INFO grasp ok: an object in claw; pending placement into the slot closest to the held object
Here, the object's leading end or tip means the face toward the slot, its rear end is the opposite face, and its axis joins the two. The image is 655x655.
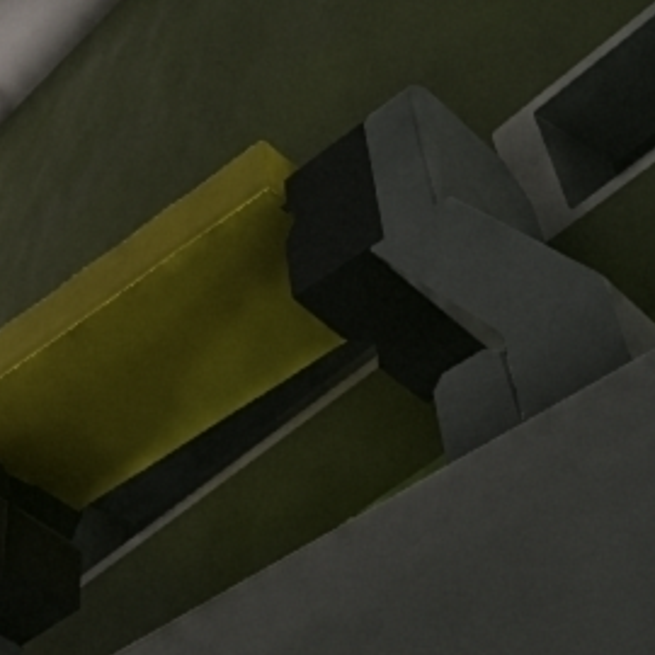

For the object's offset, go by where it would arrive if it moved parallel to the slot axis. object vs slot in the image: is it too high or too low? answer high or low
high
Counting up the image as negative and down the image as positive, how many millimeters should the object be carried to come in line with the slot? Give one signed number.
+5 mm
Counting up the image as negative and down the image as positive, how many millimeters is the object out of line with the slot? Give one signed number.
-5 mm
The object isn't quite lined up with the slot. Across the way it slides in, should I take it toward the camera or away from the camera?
away
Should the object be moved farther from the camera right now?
Yes
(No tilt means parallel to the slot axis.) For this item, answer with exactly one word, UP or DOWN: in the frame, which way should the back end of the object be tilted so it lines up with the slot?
DOWN
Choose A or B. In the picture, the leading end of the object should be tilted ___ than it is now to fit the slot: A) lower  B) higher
B
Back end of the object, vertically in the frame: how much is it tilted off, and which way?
8°, up
